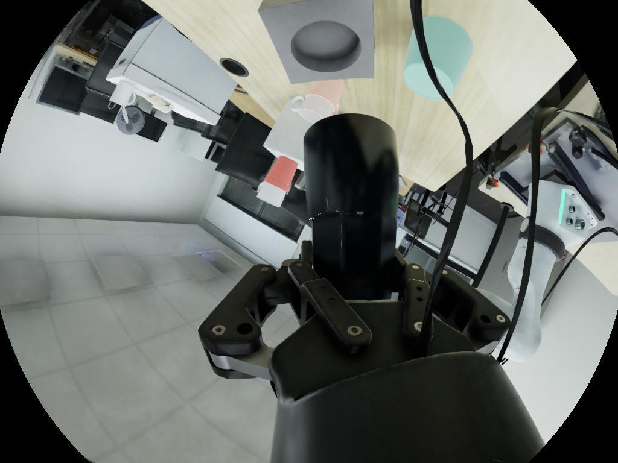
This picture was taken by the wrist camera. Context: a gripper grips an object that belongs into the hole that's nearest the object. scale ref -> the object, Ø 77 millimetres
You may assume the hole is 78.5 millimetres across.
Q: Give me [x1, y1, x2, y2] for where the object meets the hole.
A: [180, 0, 560, 380]
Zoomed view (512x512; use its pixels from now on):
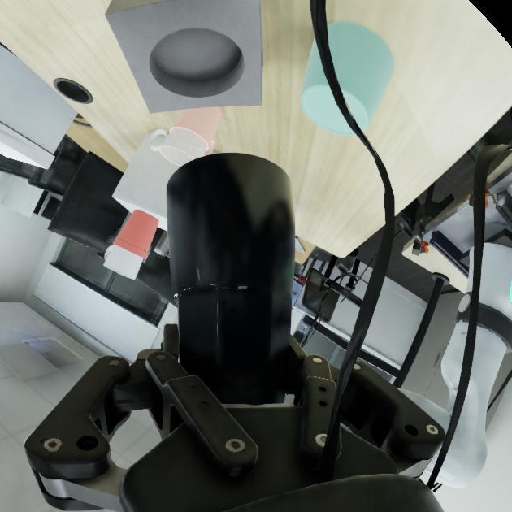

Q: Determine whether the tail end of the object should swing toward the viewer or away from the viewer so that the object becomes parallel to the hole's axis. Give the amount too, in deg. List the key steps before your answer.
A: If it were straight, the object would be seen about 60° from end-on
It's seen about 56° from end-on
Its tail end leans 60 - 56 = 4° toward the viewer, so its leading end points away from the viewer
Answer: 4° away

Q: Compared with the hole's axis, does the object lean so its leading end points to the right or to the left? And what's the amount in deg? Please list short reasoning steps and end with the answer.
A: Leading end at (229, 192)
50 mm back along its center line: (232, 269)
If it were straight, that would be at (231, 270)
The difference has a component of 0.8 px to the right
At about 1.8 px/mm, that's 0.8 / 1.8 = 0.4 mm
Its tail end leans asin(0.4 / 50) = 0° that way
Answer: 0°

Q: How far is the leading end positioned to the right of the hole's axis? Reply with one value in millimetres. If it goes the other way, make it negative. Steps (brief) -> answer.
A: Leading end at (229, 192), hole at (196, 65)
Gap along the axis ≈ 130.4 mm
Pushed straight in, it lands at (221, 67)
Its miss has a component of 24.5 px to the right
Scale that way ≈ 1.21 px/mm
Offset = 24.5 / 1.21 = 20.2 mm
Answer: 20.2

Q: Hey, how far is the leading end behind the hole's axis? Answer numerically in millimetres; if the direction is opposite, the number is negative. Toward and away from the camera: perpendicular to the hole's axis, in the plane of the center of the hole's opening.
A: 3.2
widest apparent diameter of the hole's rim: 95 px
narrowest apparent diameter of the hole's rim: 69 px
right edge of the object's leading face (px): (291, 195)
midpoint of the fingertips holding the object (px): (226, 338)
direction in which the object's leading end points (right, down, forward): [0.04, -0.98, 0.18]
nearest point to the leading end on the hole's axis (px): (196, 189)
